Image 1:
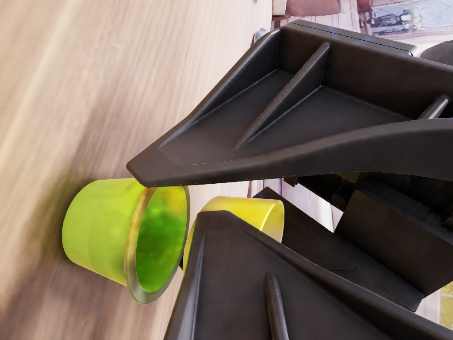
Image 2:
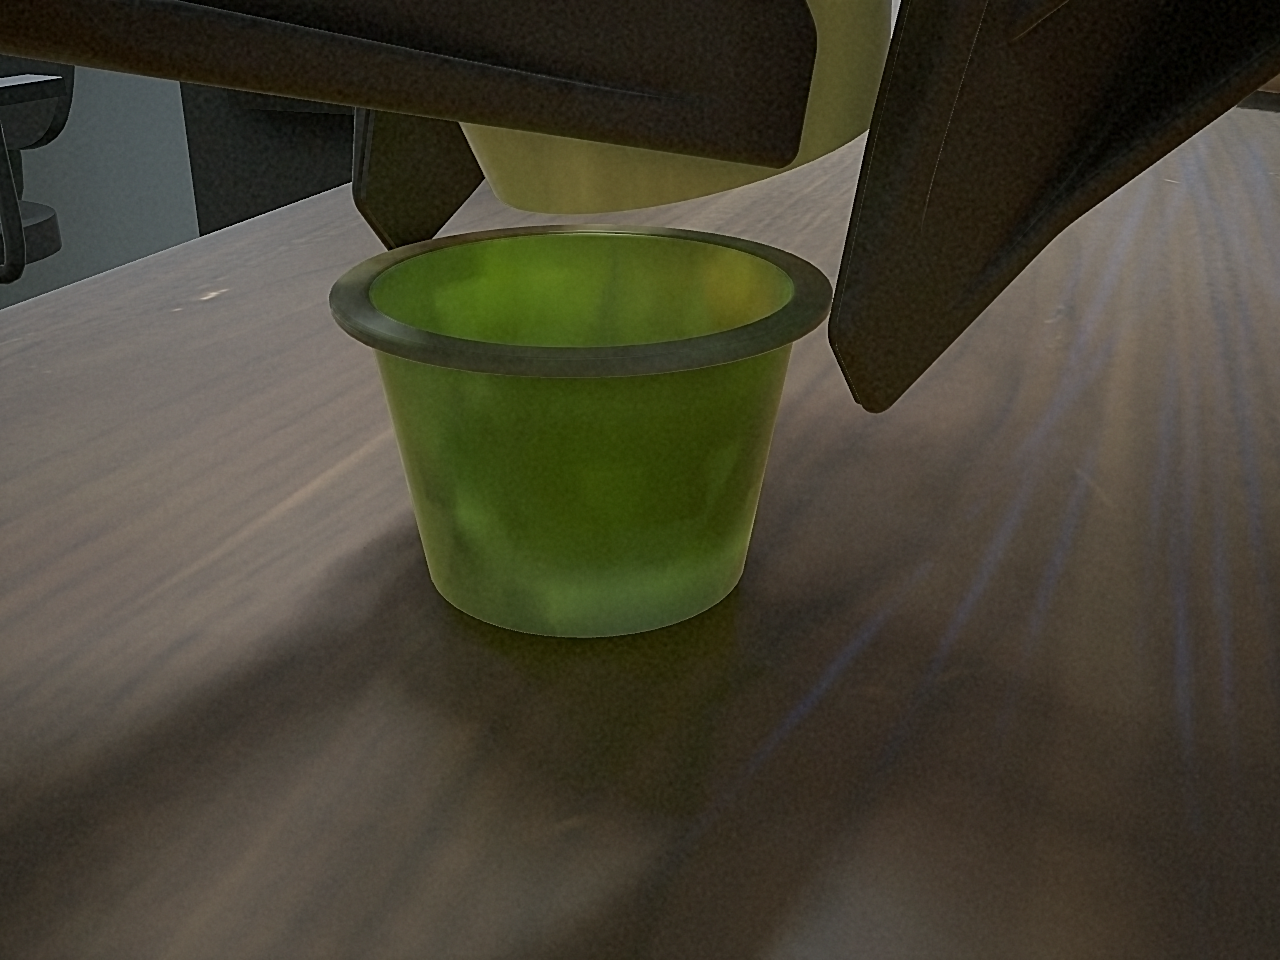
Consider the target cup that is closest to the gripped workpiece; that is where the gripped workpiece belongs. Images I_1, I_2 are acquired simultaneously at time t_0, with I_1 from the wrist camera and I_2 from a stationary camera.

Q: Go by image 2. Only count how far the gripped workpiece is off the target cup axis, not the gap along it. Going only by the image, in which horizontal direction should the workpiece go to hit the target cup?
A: Leftward
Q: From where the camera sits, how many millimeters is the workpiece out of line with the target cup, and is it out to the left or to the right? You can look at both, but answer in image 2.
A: 11.4 mm, to the right
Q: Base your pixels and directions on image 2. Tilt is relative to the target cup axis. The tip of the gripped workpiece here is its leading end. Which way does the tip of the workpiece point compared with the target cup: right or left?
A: Right
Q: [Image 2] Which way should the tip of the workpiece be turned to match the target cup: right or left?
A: Left
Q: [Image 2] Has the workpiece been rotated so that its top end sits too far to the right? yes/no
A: no
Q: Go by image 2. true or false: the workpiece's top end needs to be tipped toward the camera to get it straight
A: false
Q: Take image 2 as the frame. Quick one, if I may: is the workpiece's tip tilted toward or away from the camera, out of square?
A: Away
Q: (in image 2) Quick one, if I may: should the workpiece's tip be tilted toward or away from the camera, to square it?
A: Toward
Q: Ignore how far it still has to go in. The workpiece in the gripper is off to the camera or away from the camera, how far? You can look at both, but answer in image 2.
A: To the camera, 4.2 mm.
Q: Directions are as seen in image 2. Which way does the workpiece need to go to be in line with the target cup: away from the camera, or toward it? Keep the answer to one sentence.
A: It needs to go away from the camera.
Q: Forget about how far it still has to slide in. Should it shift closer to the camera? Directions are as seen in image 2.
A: No
